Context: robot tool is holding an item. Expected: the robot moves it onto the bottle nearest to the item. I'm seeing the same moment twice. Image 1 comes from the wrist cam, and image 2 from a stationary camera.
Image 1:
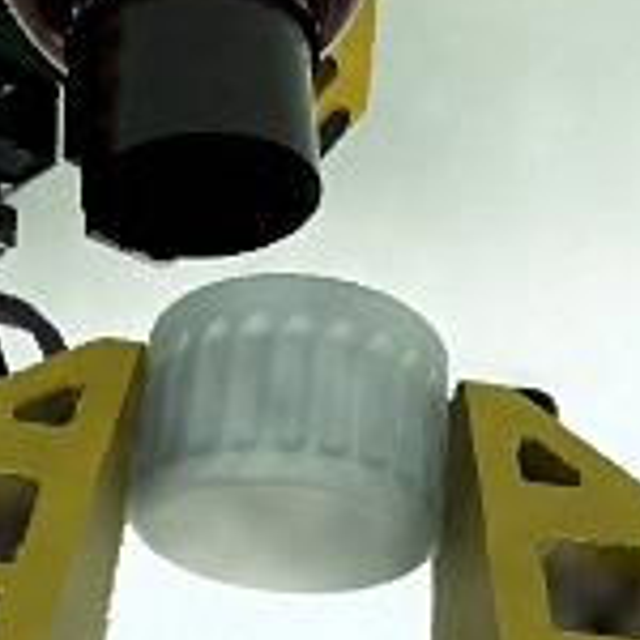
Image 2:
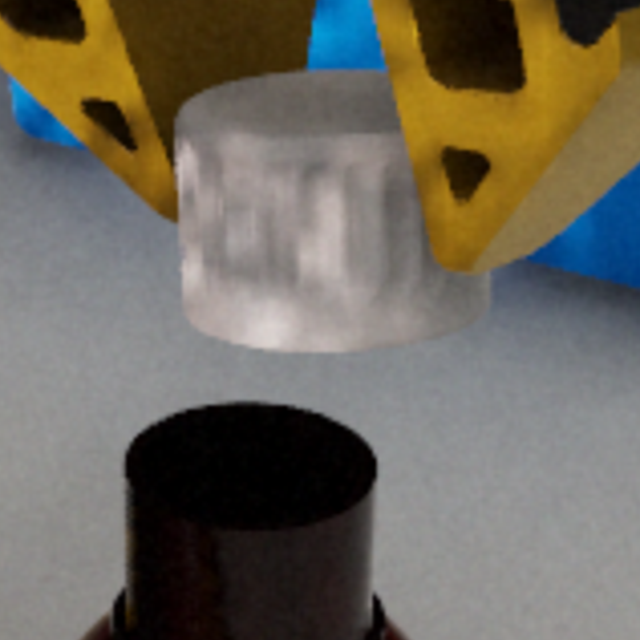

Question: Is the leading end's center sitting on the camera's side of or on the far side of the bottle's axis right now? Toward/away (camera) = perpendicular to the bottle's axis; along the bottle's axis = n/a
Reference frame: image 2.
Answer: Camera's side
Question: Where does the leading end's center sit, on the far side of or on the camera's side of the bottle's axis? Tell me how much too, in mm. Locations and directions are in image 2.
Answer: 3.0 mm to the camera's side
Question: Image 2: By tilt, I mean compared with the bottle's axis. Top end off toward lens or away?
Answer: away
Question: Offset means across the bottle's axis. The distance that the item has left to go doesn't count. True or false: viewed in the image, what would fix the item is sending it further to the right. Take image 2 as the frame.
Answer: False
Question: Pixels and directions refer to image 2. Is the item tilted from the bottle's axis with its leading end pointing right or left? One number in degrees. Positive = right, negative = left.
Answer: 4
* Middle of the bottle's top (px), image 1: (202, 200)
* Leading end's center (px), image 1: (298, 358)
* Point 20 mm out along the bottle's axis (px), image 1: (212, 371)
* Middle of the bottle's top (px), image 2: (251, 464)
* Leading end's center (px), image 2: (338, 304)
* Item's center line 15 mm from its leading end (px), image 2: (331, 153)
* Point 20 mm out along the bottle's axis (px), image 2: (253, 287)
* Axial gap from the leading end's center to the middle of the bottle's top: 20.0 mm
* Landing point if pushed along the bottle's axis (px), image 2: (332, 482)
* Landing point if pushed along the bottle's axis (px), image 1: (282, 185)
